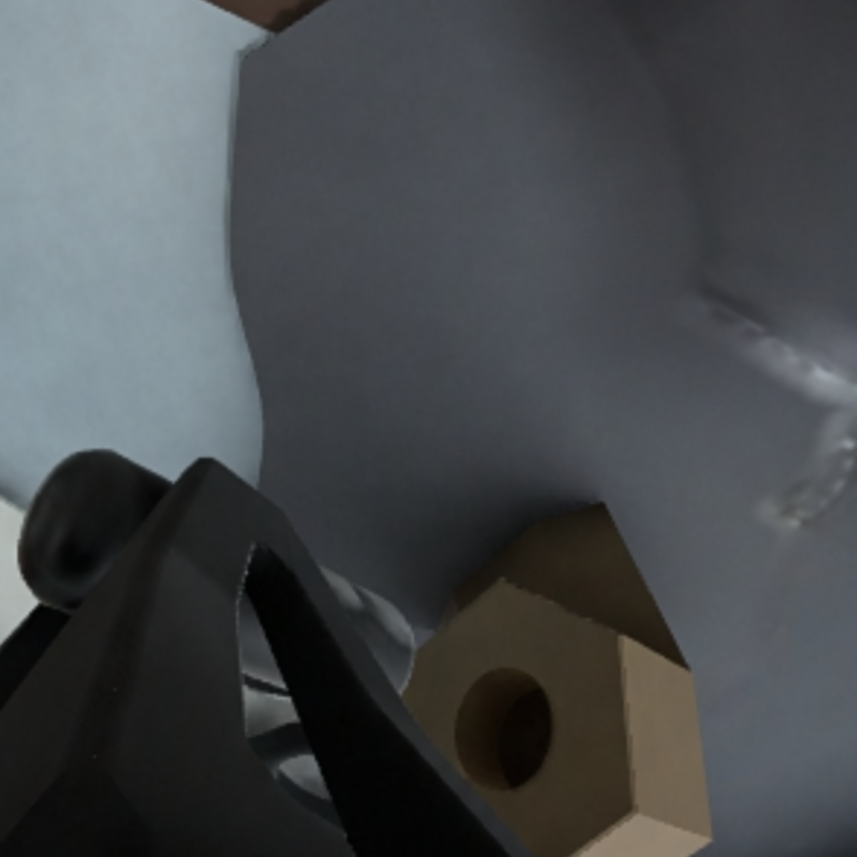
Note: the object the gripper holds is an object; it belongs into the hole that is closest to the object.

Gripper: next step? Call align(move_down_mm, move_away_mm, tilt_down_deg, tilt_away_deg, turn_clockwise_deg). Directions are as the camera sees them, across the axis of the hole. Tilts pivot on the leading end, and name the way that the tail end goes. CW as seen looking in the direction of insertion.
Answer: align(2.2, -1.8, 1, 4, 0)
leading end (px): (379, 662)
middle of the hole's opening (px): (501, 727)
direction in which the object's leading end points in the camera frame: [0.64, 0.47, 0.61]
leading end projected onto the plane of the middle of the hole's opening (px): (496, 710)
